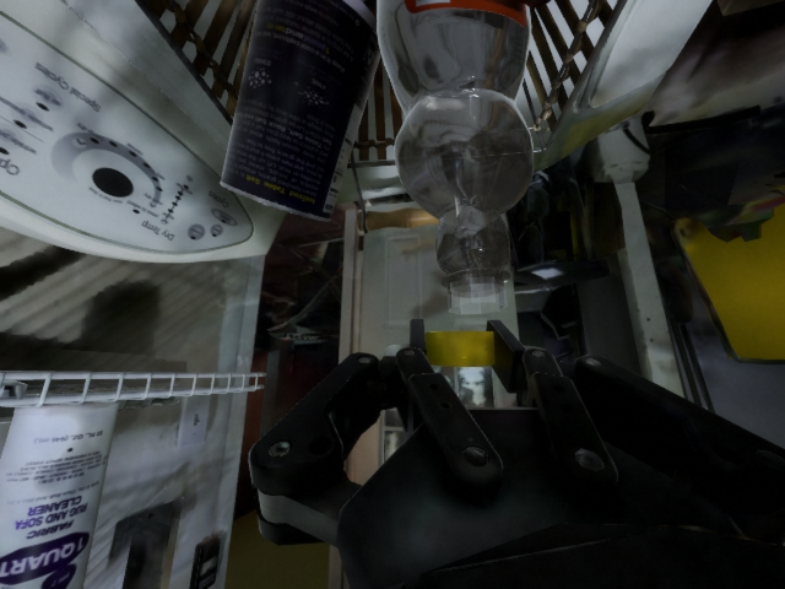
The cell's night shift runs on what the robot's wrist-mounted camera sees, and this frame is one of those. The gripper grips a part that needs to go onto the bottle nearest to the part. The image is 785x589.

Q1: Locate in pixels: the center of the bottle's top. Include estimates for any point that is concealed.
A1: (476, 309)

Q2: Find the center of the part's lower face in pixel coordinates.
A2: (458, 332)

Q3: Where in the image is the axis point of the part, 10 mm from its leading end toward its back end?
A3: (459, 352)

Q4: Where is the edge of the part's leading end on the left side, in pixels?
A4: (425, 332)

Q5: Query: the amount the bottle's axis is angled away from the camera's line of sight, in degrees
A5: 78

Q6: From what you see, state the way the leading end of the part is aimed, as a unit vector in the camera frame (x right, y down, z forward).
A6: [0.00, -0.99, 0.16]

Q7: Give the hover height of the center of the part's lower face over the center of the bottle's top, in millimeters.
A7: 10.7

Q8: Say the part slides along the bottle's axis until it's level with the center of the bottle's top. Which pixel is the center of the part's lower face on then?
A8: (457, 312)

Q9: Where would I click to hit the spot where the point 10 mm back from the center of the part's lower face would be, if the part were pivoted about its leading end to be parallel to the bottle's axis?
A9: (459, 352)

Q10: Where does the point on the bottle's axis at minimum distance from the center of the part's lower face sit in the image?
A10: (478, 330)

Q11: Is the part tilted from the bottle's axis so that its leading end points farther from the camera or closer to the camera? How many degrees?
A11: 6° closer

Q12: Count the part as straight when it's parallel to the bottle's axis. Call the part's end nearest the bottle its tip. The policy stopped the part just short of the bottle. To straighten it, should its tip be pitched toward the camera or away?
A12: Its tip should be pitched away from the camera.

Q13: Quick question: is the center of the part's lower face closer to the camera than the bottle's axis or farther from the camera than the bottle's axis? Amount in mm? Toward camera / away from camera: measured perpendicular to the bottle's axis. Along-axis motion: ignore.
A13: Hard to tell from this view: probably between 4.0 mm closer and 9.0 mm farther. A closer look or another angle would help.

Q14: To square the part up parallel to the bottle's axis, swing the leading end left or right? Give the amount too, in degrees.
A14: 1° left

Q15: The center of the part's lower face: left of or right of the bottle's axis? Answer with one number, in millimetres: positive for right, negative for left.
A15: -9.9

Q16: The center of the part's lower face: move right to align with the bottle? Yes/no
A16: Yes
